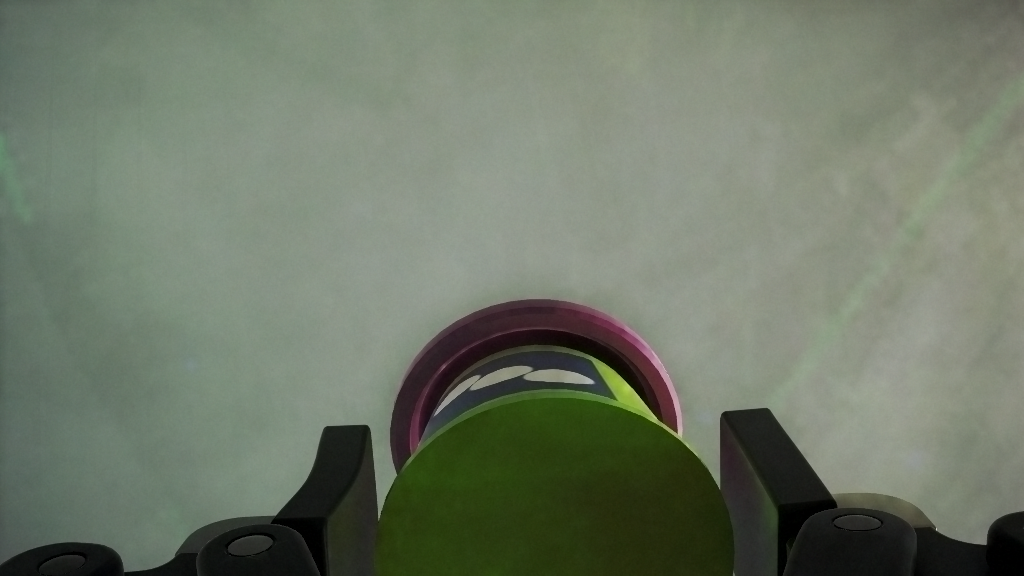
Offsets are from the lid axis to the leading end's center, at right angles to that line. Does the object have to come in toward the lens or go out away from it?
out
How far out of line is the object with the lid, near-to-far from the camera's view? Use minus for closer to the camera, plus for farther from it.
-0.8 mm
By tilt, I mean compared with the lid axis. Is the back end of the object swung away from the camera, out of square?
No
